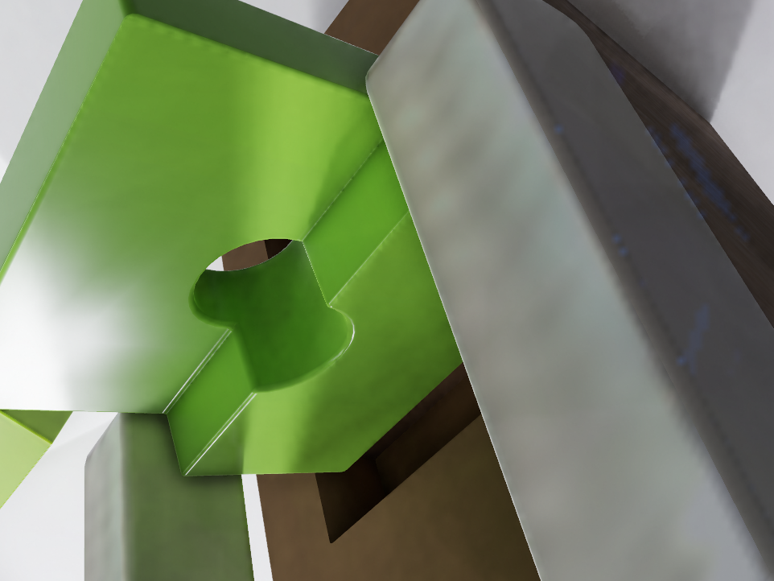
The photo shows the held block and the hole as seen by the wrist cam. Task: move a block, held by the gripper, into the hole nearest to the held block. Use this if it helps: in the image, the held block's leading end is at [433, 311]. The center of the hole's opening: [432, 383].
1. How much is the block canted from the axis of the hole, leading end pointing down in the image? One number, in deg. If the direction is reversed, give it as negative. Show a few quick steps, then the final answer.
Leading end at [433, 311]
50 mm back along its center line: [106, 264]
If it were straight, that would be at [119, 169]
The difference has a component of 92.5 px down in the image
At about 9.03 px/mm, that's 92.5 / 9.03 = 10.2 mm
Its tail end leans asin(10.2 / 50) = 12° that way, so its leading end points up in the image
So: -12

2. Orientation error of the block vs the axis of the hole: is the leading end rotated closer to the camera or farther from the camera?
Farther

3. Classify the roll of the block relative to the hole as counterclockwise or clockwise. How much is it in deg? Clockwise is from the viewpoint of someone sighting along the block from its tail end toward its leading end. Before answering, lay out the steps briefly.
Across its leading end, its midline runs from [408, 259] to [459, 366]
Matched to the hole, that would run from [405, 263] to [463, 363]
So it's rolled about 4° clockwise
So: 4° clockwise

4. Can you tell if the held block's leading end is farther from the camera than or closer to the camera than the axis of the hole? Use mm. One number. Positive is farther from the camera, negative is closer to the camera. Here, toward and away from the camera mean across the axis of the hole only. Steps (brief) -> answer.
Leading end at [433, 311], hole at [432, 383]
Gap along the axis ≈ 9.8 mm
Pushed straight in, it lands at [478, 331]
Its miss has a component of 22.3 px closer to the camera
Scale that way ≈ 4.31 px/mm
Offset = 22.3 / 4.31 = 5.2 mm
So: -5.2

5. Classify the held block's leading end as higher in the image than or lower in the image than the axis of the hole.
Higher

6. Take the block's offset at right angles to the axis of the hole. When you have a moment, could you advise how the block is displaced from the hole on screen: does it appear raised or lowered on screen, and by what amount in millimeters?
Raised, 10.1 mm

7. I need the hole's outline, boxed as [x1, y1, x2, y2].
[307, 205, 606, 544]

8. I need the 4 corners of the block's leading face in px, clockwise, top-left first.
[538, 116], [612, 225], [344, 473], [307, 370]

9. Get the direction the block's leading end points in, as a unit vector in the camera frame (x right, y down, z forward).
[0.76, 0.11, 0.64]

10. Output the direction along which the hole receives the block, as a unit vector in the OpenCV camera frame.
[0.76, 0.33, 0.56]

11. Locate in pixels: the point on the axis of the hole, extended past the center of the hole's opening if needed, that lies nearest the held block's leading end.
[387, 365]
